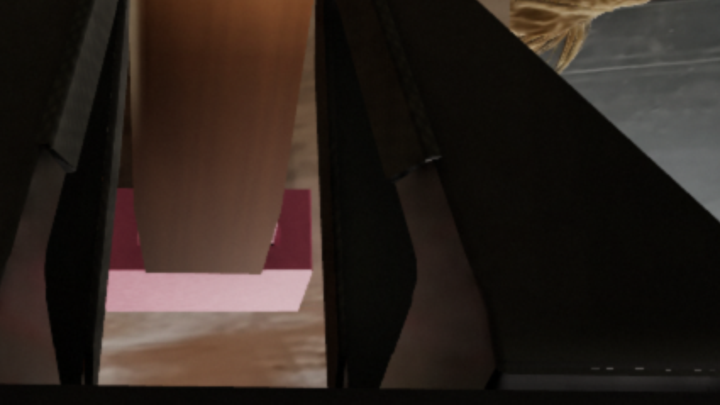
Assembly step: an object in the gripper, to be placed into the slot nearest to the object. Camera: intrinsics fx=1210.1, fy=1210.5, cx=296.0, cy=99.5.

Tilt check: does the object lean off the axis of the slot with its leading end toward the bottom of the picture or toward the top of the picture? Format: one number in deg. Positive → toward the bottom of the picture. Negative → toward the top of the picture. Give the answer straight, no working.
+17.3
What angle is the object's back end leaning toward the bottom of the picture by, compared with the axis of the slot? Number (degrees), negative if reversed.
-17.3
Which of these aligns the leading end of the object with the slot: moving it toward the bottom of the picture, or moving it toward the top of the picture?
up
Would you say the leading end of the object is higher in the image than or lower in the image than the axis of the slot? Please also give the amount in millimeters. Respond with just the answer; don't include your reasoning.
16 mm lower
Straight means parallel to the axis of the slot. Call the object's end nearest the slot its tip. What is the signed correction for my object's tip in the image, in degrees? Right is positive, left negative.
1.6°
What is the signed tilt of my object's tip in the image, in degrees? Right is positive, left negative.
-1.6°
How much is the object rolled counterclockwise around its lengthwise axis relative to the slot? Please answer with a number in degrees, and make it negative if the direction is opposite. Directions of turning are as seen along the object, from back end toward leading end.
-0.3
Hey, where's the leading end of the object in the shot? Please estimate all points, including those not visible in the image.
[203, 269]
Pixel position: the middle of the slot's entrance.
[209, 228]
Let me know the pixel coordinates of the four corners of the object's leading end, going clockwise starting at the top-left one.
[145, 265], [261, 267], [262, 274], [144, 272]
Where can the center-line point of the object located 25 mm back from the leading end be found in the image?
[209, 186]
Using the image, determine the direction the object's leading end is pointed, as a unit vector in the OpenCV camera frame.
[-0.09, 0.61, 0.79]
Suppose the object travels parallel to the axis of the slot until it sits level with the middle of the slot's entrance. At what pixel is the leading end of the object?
[204, 307]
